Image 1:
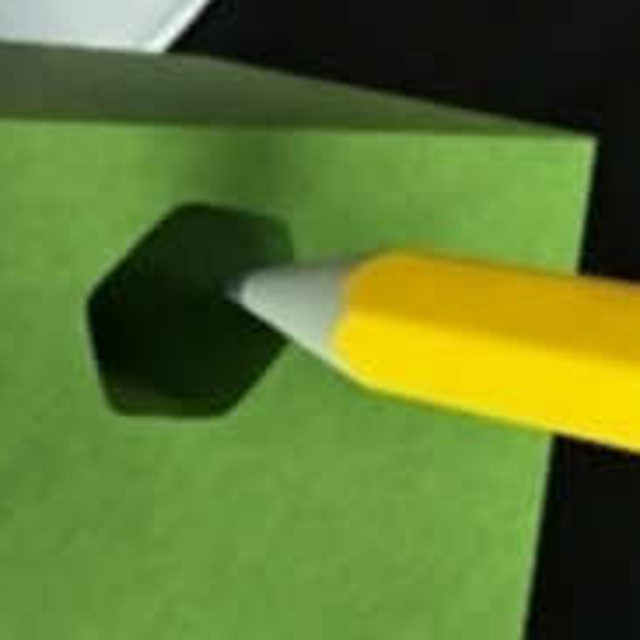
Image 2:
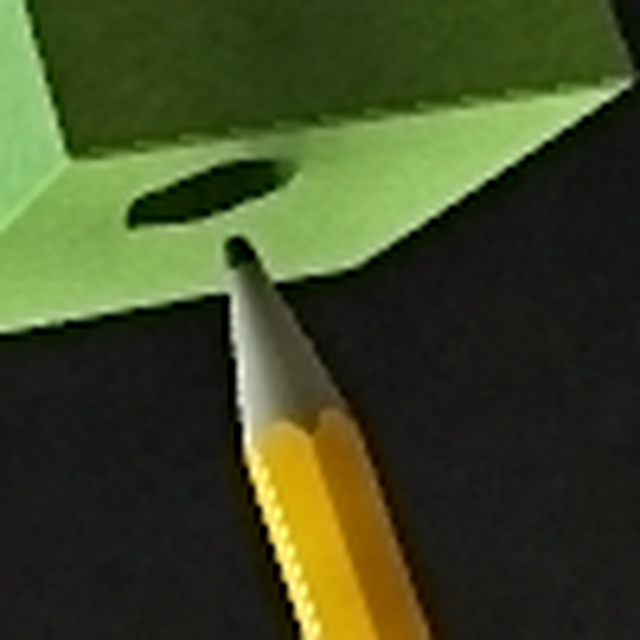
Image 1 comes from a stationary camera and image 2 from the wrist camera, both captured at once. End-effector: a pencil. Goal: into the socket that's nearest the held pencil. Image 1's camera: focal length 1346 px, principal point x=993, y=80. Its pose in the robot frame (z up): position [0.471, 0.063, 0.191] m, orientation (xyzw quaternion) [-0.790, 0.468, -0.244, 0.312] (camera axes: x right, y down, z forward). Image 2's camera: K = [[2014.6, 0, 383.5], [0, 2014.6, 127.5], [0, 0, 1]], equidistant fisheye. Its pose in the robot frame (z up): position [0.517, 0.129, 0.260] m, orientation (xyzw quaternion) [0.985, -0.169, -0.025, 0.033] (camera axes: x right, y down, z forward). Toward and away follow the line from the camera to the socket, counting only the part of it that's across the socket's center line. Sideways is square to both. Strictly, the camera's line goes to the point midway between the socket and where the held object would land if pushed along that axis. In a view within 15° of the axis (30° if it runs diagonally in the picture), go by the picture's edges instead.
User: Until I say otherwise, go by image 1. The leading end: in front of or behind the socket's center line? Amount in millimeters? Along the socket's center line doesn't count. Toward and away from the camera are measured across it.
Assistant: In front, 1.7 mm
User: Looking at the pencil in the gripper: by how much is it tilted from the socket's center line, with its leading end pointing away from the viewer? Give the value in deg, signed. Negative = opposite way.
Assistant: +4
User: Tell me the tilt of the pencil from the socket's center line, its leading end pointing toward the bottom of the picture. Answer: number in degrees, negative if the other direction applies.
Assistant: +4
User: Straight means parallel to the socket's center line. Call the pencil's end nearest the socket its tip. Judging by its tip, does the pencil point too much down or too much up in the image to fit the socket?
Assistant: down
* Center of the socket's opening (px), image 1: x=203, y=312
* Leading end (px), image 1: x=237, y=285
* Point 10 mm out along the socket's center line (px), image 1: x=311, y=349
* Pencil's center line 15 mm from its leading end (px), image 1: x=407, y=319
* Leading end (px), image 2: x=234, y=237
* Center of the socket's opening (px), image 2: x=212, y=193
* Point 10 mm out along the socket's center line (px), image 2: x=254, y=328
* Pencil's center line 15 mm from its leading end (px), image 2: x=302, y=443
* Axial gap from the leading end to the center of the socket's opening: 4.0 mm
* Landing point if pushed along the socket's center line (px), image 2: x=217, y=181
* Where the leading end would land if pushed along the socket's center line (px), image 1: x=194, y=271
